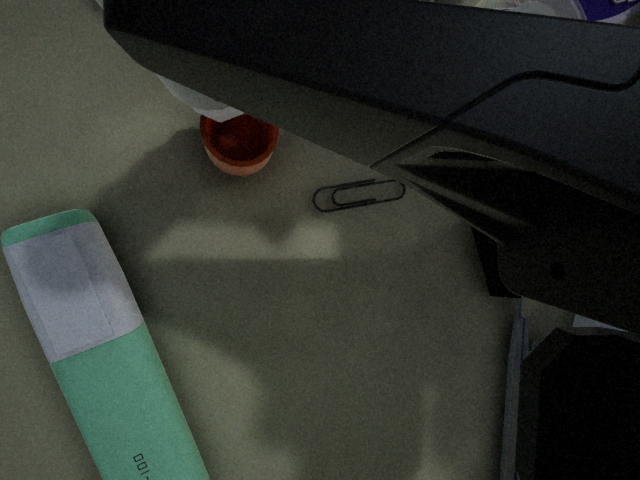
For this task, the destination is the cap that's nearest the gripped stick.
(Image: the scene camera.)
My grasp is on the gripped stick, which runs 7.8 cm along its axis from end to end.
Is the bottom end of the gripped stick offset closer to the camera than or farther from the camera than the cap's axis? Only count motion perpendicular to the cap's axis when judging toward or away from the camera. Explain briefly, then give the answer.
Leading end at [219, 88], cap at [240, 127]
Gap along the axis ≈ 5.8 mm
Pushed straight in, it lands at [220, 96]
Its miss has a component of 30.1 px farther from the camera
Scale that way ≈ 3.72 px/mm
Offset = 30.1 / 3.72 = 8.1 mm
Final answer: Farther
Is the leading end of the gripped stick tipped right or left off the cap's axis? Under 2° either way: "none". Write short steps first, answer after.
Leading end at [219, 88]
10 mm back along its center line: [213, 73]
If it were straight, that would be at [217, 72]
The difference has a component of 4.6 px left
At about 4.59 px/mm, that's 4.6 / 4.59 = 1.0 mm
Its top leans asin(1.0 / 10) = 6° that way, so its leading end points right
Final answer: Right
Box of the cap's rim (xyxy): [205, 93, 273, 161]
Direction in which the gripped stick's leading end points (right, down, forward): [-0.13, -0.07, 0.99]
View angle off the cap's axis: 15°
